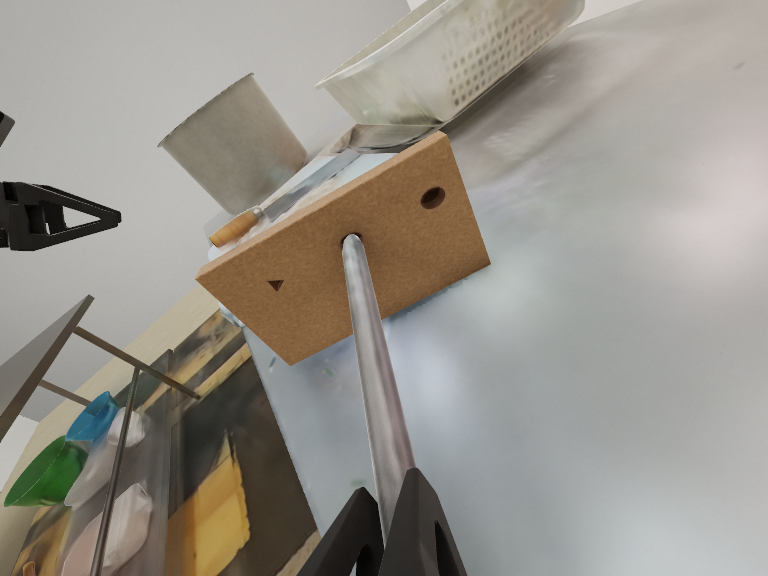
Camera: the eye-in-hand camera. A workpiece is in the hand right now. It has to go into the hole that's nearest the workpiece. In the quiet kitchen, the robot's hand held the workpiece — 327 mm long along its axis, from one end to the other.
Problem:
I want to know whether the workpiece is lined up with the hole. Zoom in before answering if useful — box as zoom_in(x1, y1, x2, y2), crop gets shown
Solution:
zoom_in(300, 190, 410, 300)
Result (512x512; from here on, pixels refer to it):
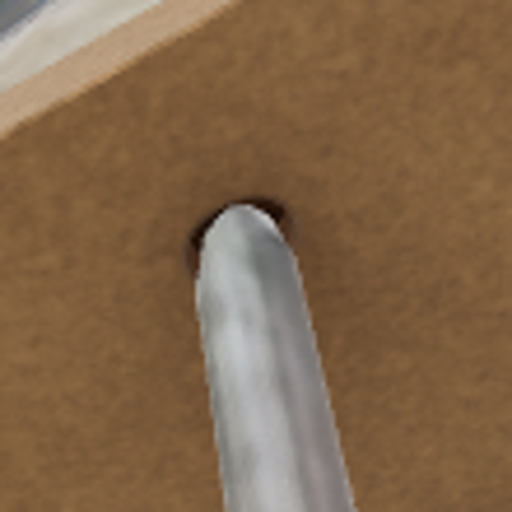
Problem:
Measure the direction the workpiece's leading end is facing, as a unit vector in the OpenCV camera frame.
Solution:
[-0.19, -0.69, 0.69]
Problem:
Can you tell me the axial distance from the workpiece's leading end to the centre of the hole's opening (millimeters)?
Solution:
12.1 mm
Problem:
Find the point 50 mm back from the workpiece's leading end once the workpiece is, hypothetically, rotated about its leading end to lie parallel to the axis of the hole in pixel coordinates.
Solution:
(276, 410)
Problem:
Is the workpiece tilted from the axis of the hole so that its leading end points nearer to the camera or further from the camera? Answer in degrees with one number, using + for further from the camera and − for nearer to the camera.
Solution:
-10.2
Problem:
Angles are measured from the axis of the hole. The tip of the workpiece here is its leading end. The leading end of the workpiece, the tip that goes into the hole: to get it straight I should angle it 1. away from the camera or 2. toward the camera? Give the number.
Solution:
1
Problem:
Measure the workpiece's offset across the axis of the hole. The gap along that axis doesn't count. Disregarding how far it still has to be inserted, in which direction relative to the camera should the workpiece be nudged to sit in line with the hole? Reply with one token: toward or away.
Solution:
away
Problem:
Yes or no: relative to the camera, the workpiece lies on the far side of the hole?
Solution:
No
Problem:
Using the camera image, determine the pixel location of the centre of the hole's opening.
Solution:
(241, 246)
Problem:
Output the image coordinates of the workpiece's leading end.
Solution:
(235, 219)
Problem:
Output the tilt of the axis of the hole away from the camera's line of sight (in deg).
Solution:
26.8°
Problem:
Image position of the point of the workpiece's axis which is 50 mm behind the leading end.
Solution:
(284, 469)
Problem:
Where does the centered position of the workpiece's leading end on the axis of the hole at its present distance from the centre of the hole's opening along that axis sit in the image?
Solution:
(249, 284)
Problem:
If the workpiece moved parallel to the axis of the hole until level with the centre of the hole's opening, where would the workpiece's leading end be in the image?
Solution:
(227, 184)
